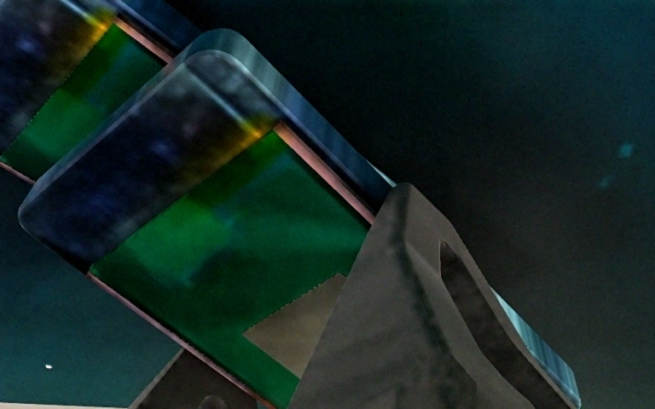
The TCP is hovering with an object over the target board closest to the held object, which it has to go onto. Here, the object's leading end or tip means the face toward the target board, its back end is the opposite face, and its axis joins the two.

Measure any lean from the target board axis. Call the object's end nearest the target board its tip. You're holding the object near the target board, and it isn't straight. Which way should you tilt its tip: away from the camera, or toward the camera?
toward
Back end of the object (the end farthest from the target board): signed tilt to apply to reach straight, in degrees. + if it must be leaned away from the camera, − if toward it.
8°
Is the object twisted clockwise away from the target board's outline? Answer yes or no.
Yes
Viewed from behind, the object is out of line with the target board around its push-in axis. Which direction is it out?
Clockwise
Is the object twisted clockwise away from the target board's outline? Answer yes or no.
Yes
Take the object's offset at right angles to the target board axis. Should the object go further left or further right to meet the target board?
left
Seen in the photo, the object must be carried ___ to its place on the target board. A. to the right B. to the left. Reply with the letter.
B
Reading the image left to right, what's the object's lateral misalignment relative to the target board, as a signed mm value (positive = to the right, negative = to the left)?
+25.8 mm
